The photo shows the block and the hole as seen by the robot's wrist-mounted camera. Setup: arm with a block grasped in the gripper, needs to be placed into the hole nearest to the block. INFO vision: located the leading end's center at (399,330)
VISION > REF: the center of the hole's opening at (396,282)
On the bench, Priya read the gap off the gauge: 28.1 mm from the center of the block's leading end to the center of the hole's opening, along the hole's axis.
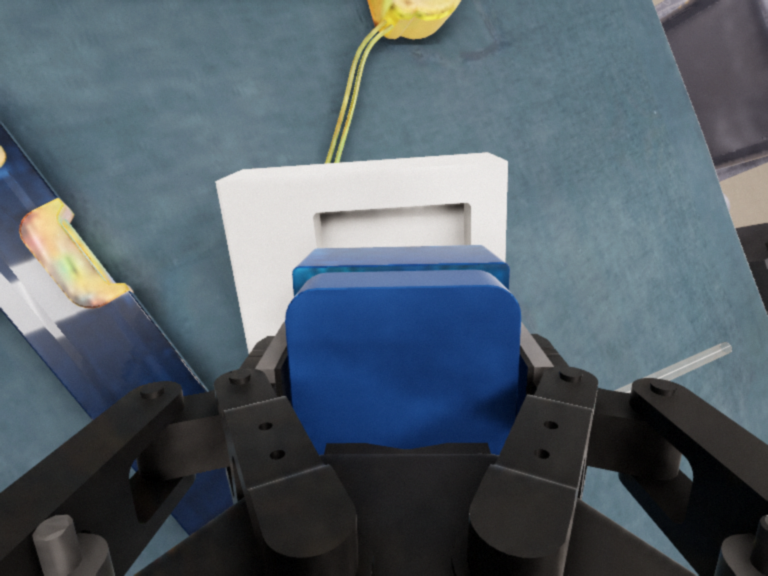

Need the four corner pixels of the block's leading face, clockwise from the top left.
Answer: (311,248), (486,244), (482,405), (320,407)
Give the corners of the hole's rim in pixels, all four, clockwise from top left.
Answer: (312,212), (471,202), (471,344), (329,352)
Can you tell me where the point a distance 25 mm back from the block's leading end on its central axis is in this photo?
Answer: (401,355)
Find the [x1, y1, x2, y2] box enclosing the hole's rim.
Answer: [312, 202, 471, 352]
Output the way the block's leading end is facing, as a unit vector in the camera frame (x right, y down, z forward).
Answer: [0.02, -0.23, 0.97]
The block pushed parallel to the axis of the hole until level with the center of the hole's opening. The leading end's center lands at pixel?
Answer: (397,300)
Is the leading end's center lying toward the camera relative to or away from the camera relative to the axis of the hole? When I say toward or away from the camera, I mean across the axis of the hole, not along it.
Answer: Away
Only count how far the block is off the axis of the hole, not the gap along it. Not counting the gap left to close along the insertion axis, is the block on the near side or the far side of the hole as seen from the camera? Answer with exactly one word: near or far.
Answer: far
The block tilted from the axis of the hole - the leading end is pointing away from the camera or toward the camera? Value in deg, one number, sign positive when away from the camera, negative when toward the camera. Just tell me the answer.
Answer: 7
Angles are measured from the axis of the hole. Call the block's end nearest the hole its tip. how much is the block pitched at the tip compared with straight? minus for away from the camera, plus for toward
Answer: -7°
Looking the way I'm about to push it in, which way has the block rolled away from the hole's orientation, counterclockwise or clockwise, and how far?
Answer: Clockwise, 2°.
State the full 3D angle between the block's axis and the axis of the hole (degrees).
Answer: 7
